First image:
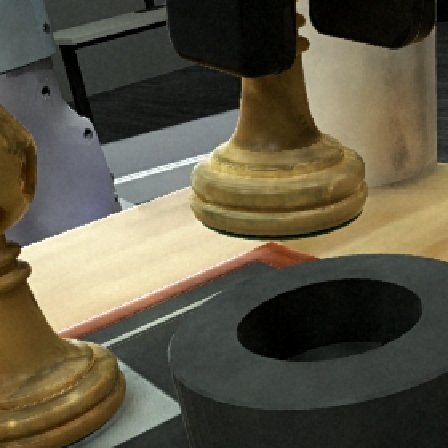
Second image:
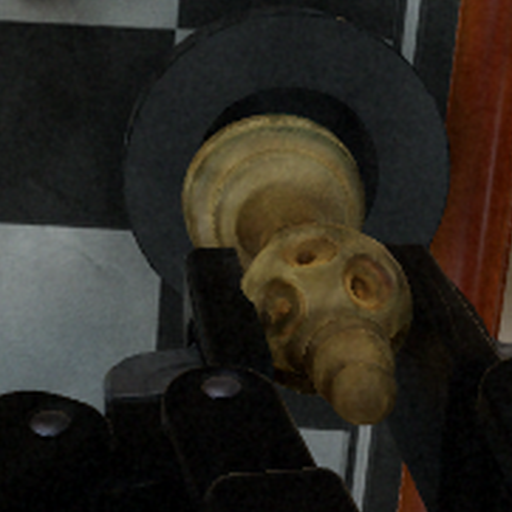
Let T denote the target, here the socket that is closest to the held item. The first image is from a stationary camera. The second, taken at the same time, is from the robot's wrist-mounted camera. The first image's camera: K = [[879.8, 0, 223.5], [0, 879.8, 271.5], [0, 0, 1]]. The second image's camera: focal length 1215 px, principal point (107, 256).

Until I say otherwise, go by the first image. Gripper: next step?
Tilt the held item's back end 8 deg left and 4 deg away from the camera, pivoting on its leading end. Shift the held item 5 mm right and 2 mm away from the camera. Then guide it straight in.
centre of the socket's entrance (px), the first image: (327, 317)
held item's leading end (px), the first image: (277, 208)
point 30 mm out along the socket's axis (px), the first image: (298, 154)
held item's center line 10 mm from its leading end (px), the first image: (275, 150)
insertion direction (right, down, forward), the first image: [0.20, 0.91, 0.36]
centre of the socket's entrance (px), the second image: (285, 178)
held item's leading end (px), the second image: (268, 196)
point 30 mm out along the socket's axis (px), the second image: (307, 215)
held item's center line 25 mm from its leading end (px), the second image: (297, 256)
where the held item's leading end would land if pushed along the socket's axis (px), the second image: (256, 170)
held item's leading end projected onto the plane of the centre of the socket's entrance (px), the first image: (300, 327)
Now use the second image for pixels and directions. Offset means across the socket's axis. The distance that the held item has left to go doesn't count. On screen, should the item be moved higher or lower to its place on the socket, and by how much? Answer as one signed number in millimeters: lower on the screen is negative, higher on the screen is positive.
-1 mm
